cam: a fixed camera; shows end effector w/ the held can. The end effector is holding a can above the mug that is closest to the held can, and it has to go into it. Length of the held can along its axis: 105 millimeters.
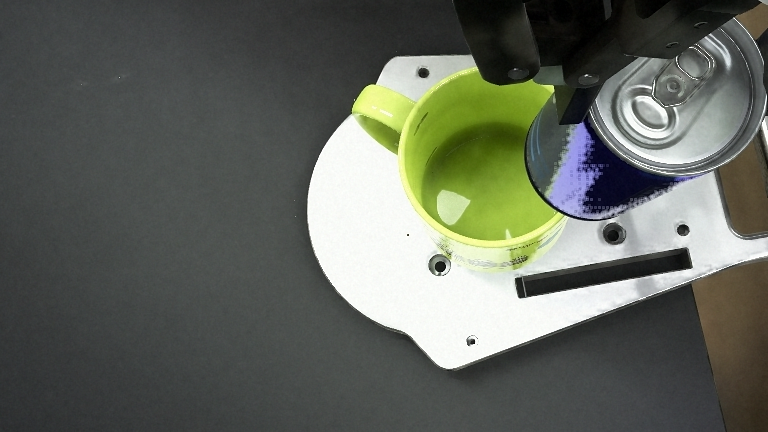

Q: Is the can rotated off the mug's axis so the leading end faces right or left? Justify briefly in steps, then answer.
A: Leading end at [590, 155]
50 mm back along its center line: [624, 127]
If it were straight, that would be at [604, 117]
The difference has a component of 19.8 px right
At about 3.04 px/mm, that's 19.8 / 3.04 = 6.5 mm
Its back end leans asin(6.5 / 50) = 7° that way, so its leading end points left
=> left
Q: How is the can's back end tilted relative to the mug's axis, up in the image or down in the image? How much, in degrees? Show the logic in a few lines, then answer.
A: Leading end at [590, 155]
50 mm back along its center line: [624, 127]
If it were straight, that would be at [604, 117]
The difference has a component of 9.4 px down in the image
At about 2.87 px/mm, that's 9.4 / 2.87 = 3.3 mm
Its back end leans asin(3.3 / 50) = 4° that way, so its leading end points up in the image
=> down, 4°
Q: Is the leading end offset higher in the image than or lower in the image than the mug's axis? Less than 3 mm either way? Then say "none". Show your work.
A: Leading end at [590, 155], mug at [491, 154]
Gap along the axis ≈ 52.5 mm
Pushed straight in, it lands at [578, 185]
Its miss has a component of 33.8 px down in the image
Scale that way ≈ 2.16 px/mm
Offset = 33.8 / 2.16 = 15.6 mm
=> lower
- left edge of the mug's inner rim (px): [403, 156]
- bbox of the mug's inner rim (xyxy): [404, 70, 581, 240]
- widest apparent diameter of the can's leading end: 134 px
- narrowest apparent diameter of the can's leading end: 129 px
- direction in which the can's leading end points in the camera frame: [-0.01, 0.13, 0.99]
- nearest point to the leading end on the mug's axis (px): [490, 120]
